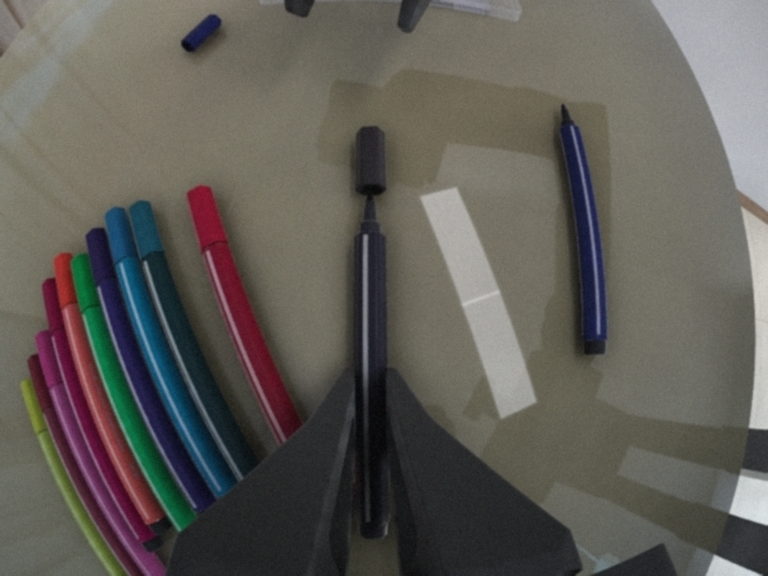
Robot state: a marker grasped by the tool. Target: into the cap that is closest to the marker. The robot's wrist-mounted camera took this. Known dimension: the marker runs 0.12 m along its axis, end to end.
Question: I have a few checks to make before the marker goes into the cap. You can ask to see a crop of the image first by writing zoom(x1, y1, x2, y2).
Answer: zoom(310, 170, 420, 280)
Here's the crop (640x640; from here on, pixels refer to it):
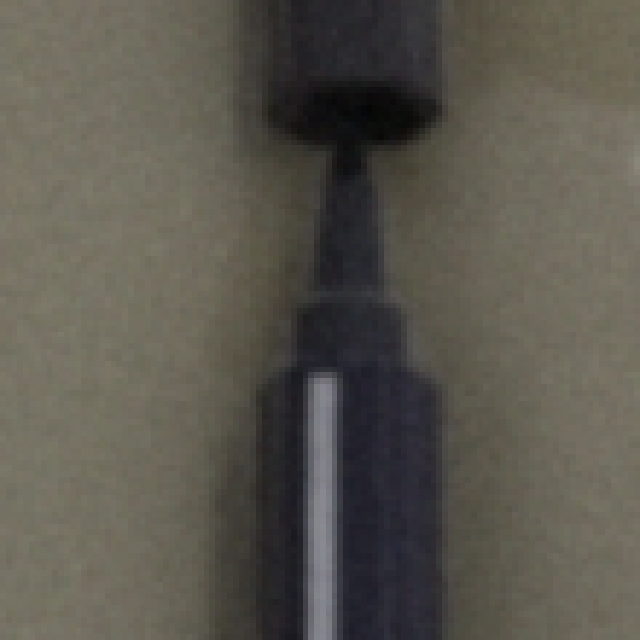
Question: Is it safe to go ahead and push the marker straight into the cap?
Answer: Yes. It's lined up and straight, so guide it straight in.
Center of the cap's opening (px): (354, 116)
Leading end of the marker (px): (349, 123)
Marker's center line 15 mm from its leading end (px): (349, 345)
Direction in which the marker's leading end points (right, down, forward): [-0.01, -0.97, 0.22]
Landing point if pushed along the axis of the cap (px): (349, 110)
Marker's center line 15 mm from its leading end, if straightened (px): (352, 347)
